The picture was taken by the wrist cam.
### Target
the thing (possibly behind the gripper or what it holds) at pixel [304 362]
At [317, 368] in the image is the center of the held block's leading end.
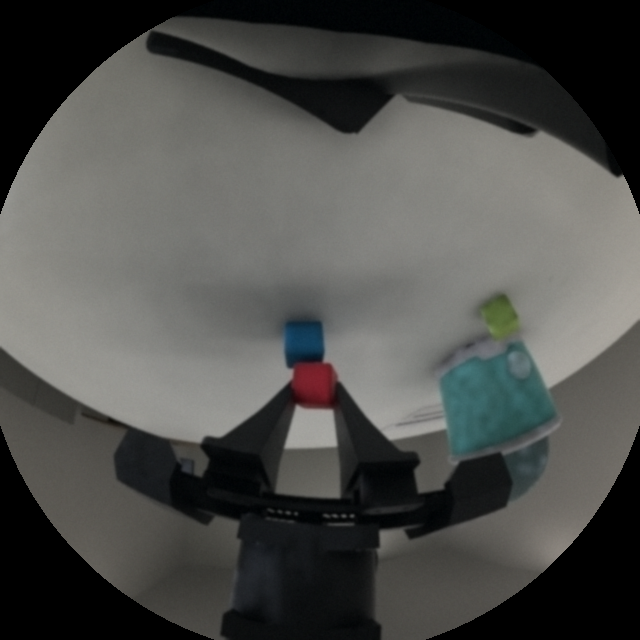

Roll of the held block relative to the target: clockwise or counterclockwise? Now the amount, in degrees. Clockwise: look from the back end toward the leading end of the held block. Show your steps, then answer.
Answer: Across its leading end, its midline runs from [300, 368] to [335, 368]
Matched to the target, that would run from [299, 366] to [335, 369]
So it's rolled about 18° counterclockwise
Final answer: Counterclockwise, 18°
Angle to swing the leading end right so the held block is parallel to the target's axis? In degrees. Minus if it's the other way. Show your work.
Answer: Leading end at [317, 368]
20 mm back along its center line: [315, 397]
If it were straight, that would be at [319, 396]
The difference has a component of 4.0 px left
At about 1.57 px/mm, that's 4.0 / 1.57 = 2.5 mm
Its back end leans asin(2.5 / 20) = 7° that way, so its leading end points right
Final answer: -7
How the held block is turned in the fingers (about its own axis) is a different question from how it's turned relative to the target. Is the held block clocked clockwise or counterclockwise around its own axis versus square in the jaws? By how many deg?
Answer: Counterclockwise, 15°
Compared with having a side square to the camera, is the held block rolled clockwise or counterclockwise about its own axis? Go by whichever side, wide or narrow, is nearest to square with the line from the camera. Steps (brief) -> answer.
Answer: Across its leading end, its midline runs from [300, 368] to [335, 368]
Square to the camera, that would run from [299, 366] to [335, 369]
So it's rolled about 16° counterclockwise
Final answer: Counterclockwise
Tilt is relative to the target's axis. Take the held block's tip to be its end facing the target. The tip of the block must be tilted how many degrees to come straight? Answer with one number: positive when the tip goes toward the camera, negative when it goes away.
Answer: -5°
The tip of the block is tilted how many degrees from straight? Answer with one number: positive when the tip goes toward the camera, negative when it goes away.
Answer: +5°
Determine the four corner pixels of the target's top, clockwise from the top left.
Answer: [284, 354], [324, 353], [321, 369], [287, 369]
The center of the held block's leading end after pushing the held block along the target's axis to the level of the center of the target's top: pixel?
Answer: [316, 362]
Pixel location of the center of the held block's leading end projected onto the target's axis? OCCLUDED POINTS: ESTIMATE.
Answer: [304, 368]
